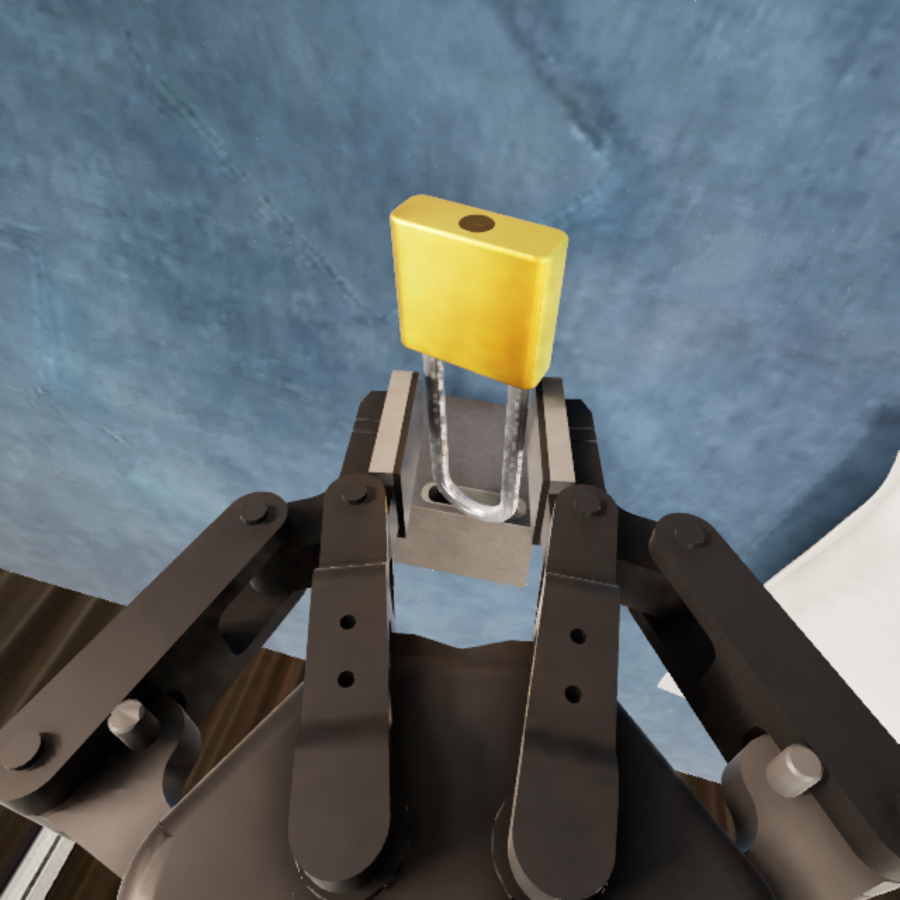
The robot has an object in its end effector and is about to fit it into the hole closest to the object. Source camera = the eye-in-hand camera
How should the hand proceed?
Twist the object 17 deg counterclockwise, as seen from its tail end. Shift the object 7.7 mm to the far side. Then slide it straight in.
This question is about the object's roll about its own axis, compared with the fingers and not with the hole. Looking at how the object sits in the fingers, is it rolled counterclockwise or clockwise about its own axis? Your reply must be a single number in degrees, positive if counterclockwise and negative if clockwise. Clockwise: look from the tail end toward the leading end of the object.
-26
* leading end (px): (473, 514)
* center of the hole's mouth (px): (473, 499)
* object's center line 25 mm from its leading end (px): (475, 464)
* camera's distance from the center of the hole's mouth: 19.8 cm
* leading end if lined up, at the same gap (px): (473, 495)
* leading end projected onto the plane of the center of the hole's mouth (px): (473, 518)
